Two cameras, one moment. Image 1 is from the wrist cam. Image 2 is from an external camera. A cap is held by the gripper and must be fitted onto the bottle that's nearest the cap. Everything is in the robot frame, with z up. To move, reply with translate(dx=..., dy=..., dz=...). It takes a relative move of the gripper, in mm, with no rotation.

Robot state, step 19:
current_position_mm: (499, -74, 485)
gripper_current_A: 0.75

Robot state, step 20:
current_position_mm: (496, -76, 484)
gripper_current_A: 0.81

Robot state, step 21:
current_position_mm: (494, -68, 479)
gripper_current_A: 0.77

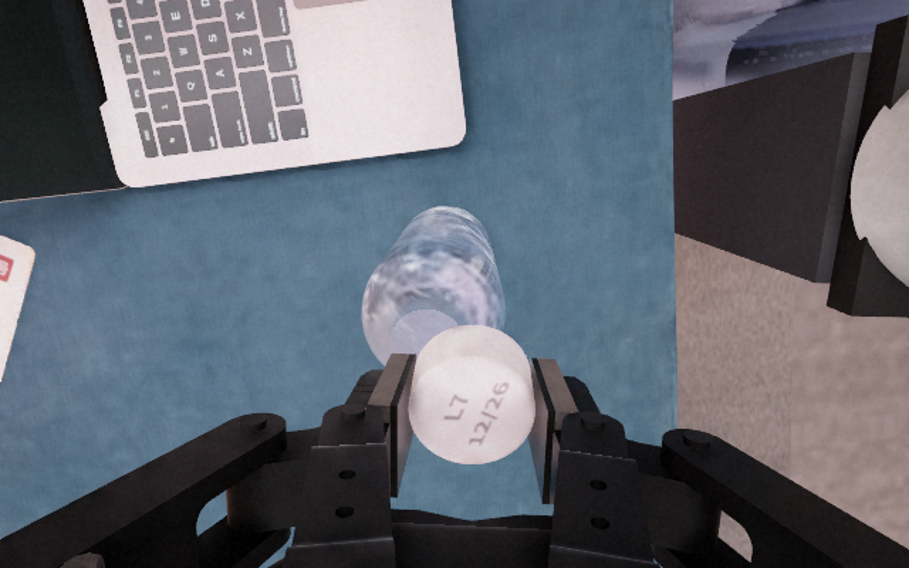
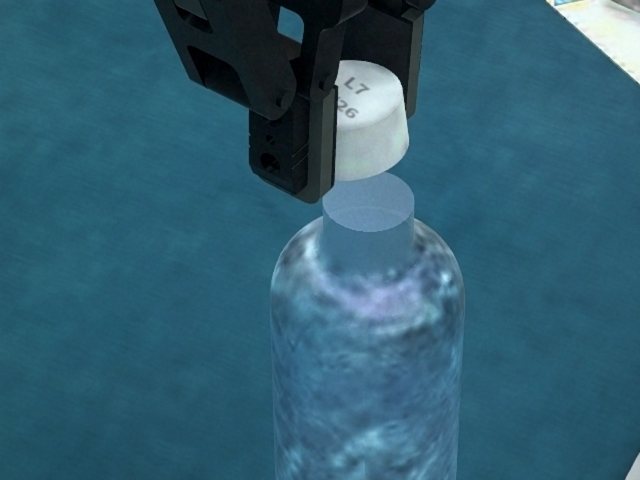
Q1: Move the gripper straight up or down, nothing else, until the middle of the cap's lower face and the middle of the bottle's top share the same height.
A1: translate(dx=0, dy=0, dz=-32)
